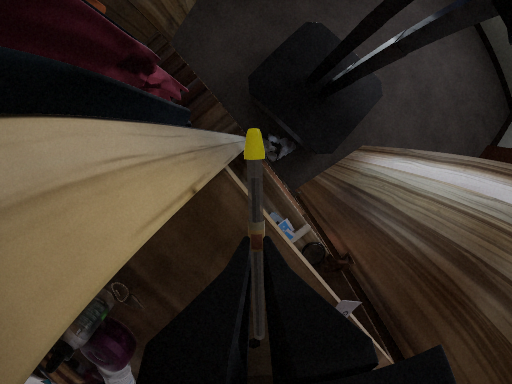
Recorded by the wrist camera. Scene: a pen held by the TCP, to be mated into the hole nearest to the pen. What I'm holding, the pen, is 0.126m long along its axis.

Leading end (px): (259, 336)
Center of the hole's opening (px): (253, 343)
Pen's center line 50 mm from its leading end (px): (257, 278)
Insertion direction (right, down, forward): [0.04, 0.97, 0.24]
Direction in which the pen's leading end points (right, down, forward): [0.03, 0.97, 0.24]
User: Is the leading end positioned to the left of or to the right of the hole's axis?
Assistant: Right
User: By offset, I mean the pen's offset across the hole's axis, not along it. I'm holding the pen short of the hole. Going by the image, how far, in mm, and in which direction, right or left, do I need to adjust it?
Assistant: 4 mm, left
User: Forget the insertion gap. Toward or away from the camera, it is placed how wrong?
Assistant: Too much toward the camera
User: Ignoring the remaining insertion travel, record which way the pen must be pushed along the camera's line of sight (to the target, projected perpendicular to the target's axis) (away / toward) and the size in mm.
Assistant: Away, 5 mm
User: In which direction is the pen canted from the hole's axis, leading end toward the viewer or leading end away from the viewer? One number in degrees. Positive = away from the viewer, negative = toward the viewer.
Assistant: 0
